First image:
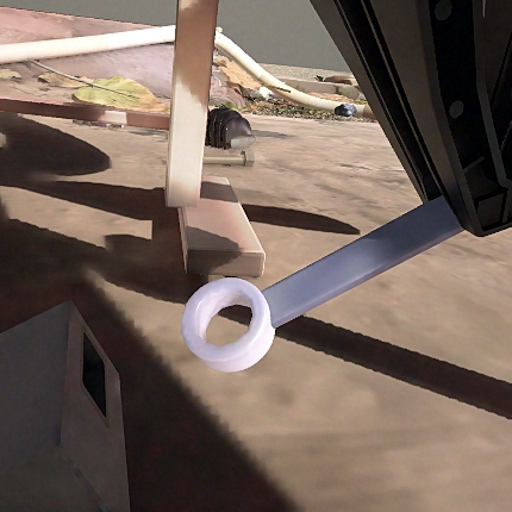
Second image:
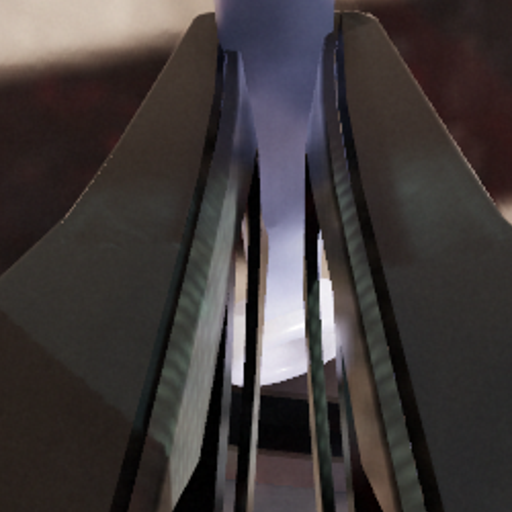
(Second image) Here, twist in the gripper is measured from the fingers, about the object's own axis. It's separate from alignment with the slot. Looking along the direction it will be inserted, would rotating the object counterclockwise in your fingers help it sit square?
No

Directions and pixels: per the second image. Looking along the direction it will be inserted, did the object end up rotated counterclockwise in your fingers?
Yes

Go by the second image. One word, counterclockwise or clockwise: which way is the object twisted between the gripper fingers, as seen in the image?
counterclockwise

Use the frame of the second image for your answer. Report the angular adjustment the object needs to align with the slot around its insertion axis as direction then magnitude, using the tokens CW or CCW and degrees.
CW 29

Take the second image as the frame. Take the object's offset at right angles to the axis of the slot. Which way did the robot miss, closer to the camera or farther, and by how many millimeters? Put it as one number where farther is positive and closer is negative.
+4.5 mm

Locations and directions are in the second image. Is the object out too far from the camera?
Yes
